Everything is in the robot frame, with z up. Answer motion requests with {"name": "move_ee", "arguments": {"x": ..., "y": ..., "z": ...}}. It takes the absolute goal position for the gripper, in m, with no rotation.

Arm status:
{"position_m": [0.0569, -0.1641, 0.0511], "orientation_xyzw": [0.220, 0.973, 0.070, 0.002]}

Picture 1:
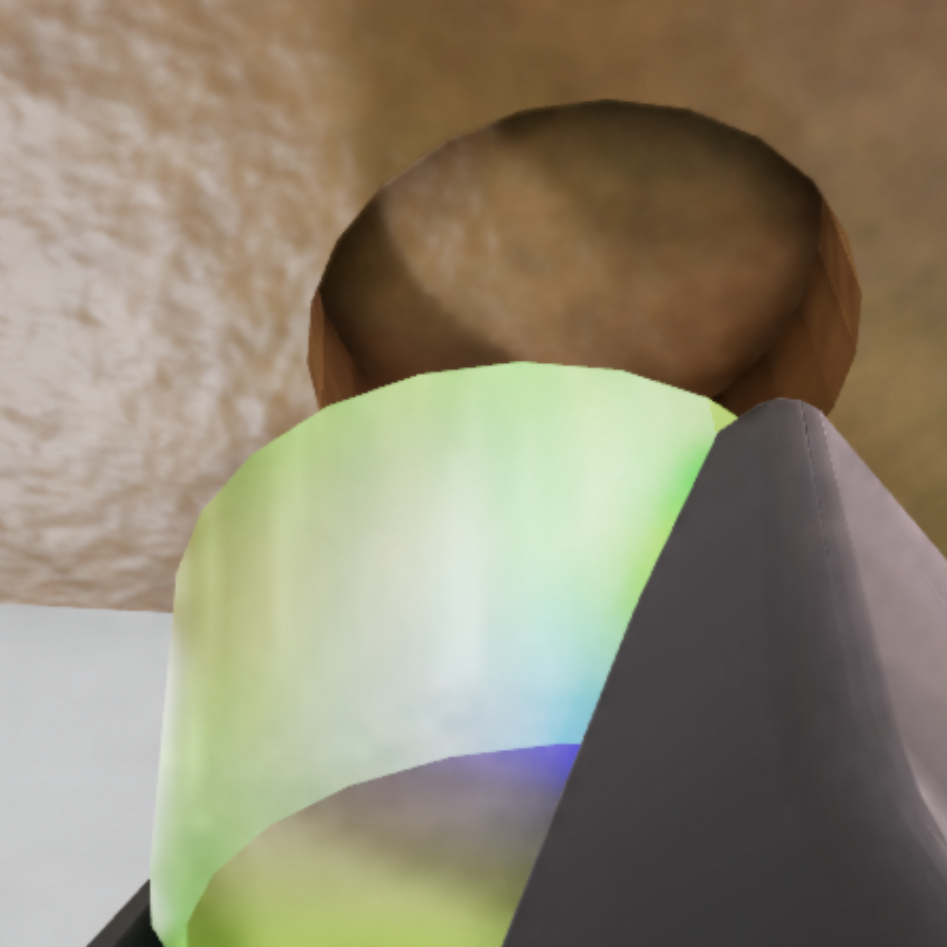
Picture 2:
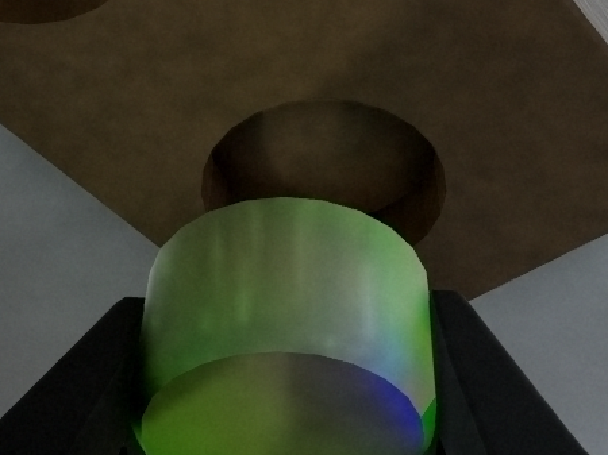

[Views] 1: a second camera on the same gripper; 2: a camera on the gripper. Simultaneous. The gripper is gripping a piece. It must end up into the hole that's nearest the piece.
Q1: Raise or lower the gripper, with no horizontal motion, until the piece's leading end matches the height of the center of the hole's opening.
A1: {"name": "move_ee", "arguments": {"x": 0.0569, "y": -0.1641, "z": 0.0311}}
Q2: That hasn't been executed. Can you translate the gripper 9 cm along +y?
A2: {"name": "move_ee", "arguments": {"x": 0.0569, "y": -0.0741, "z": 0.0511}}
